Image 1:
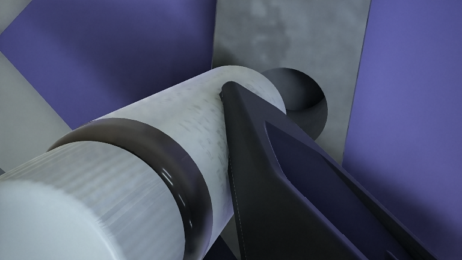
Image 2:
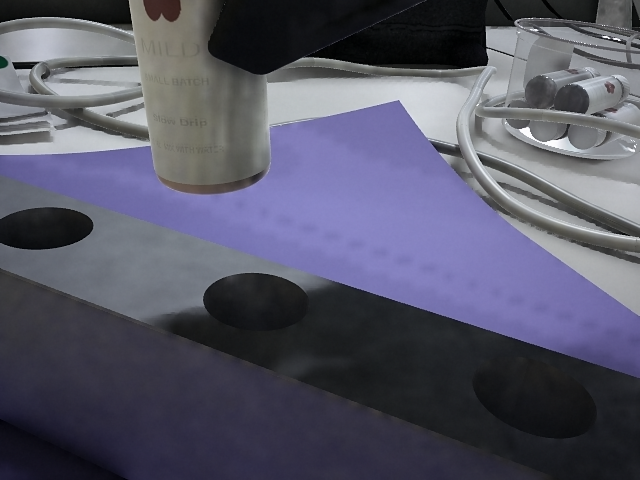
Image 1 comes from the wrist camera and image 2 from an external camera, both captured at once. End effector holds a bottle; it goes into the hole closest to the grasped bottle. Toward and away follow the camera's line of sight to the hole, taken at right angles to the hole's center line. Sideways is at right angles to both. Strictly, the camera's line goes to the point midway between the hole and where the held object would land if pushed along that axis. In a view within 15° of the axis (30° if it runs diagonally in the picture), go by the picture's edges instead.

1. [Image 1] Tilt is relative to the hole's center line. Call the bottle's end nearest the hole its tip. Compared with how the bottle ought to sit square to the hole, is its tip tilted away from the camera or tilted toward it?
Away from the camera
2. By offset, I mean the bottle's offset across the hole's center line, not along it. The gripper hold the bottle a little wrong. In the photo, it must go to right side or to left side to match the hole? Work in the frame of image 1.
Right side
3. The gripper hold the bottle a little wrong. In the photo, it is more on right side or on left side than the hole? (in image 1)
Left side
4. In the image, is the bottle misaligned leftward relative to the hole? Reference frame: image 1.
Yes
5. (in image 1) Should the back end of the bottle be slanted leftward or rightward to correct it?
It should be slanted rightward.
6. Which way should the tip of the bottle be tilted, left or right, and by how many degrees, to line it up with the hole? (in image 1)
Left, 6.0 degrees
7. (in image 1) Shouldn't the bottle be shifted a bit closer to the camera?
No
